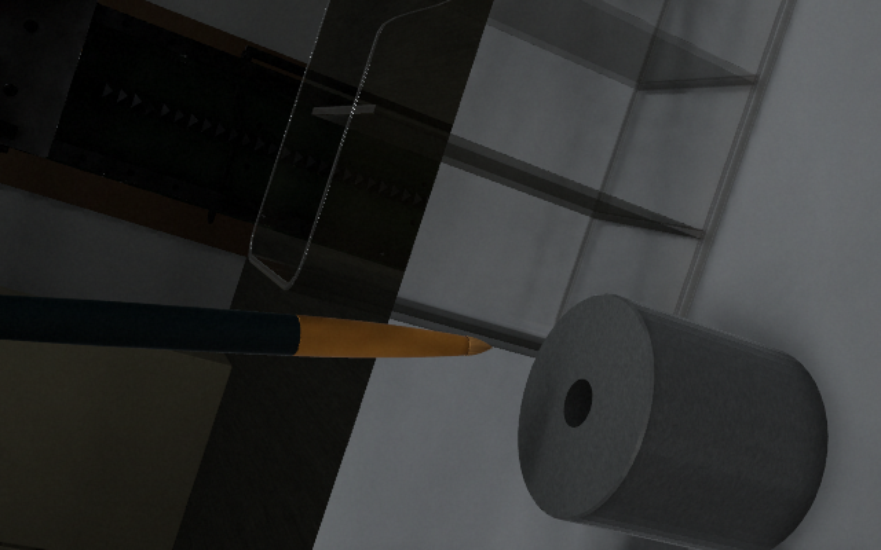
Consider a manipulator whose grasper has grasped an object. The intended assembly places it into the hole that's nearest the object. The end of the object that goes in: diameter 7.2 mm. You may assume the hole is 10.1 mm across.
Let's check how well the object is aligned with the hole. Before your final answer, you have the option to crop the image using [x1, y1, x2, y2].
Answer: [410, 220, 680, 490]
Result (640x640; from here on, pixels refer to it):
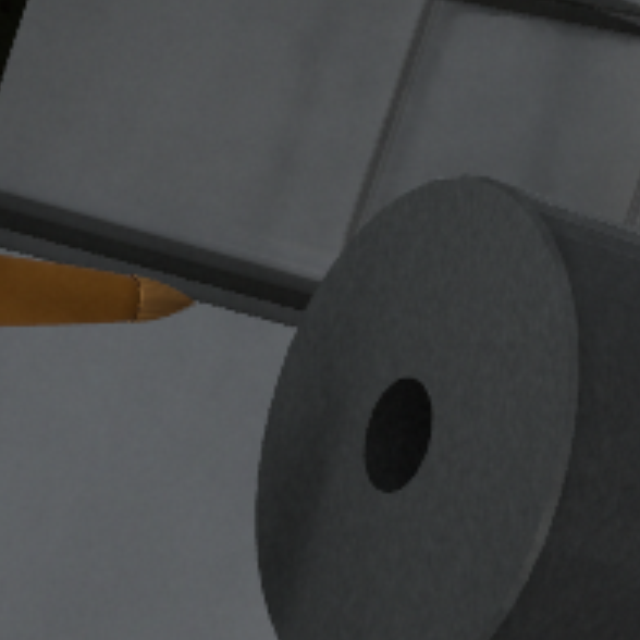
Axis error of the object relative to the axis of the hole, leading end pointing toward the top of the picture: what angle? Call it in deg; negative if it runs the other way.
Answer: 11
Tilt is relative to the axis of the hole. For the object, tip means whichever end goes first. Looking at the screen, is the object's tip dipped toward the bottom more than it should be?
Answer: No
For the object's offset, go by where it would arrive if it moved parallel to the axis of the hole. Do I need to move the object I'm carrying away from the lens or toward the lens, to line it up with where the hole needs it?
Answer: I need to move it toward the lens.
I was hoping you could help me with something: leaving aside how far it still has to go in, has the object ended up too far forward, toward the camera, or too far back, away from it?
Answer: back
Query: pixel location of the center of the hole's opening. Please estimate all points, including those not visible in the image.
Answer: [397, 434]
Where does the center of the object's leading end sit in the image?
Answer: [194, 302]
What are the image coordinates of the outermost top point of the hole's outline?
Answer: [413, 377]
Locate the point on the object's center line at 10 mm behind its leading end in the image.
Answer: [92, 296]
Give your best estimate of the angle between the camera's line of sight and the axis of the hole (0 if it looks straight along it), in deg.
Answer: 58
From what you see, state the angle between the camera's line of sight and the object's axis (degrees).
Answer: 58
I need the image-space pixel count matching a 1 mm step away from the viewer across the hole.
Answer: 6.3
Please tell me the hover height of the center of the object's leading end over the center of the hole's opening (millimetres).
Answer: 19
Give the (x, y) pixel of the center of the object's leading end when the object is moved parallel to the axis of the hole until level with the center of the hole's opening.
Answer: [382, 357]
